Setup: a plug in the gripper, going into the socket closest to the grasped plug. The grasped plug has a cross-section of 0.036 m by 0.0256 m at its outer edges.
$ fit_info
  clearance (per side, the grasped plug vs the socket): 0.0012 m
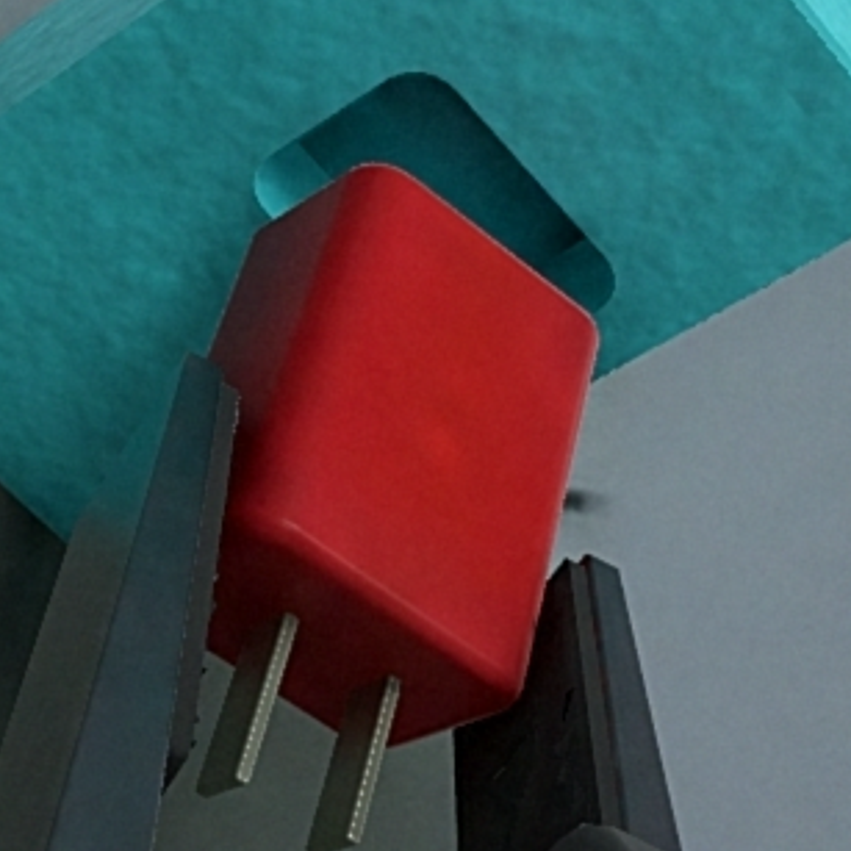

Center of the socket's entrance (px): (435, 234)
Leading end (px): (427, 280)
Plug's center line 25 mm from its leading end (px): (372, 464)
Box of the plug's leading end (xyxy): [239, 143, 618, 402]
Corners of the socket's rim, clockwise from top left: (234, 178), (424, 54), (634, 289), (445, 397)
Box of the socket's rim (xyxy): [234, 54, 634, 397]
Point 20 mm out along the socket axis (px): (416, 344)
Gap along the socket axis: 6.4 mm
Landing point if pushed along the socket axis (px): (433, 247)
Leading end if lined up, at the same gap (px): (429, 267)
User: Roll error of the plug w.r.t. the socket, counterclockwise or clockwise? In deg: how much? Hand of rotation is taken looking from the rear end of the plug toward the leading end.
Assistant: Counterclockwise, 7°
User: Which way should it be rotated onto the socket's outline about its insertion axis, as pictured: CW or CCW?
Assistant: CW
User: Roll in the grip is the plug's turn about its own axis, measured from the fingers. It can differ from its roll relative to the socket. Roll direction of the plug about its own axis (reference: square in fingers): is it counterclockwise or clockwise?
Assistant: Clockwise
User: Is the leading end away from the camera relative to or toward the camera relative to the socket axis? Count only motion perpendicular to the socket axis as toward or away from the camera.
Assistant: Away
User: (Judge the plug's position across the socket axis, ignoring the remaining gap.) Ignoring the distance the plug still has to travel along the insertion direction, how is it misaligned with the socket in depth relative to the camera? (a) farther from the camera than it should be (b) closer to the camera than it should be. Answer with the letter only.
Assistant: a
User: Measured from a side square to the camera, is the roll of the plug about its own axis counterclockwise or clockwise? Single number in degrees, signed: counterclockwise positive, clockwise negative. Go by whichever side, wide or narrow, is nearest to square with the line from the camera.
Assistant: -31
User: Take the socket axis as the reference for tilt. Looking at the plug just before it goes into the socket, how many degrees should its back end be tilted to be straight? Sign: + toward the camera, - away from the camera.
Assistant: +15°
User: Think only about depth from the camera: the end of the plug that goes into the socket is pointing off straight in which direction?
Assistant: Toward the camera
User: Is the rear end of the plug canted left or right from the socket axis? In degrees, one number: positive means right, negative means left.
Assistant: -5
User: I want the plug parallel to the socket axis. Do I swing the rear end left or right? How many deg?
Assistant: Right, 5°
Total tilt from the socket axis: 16°
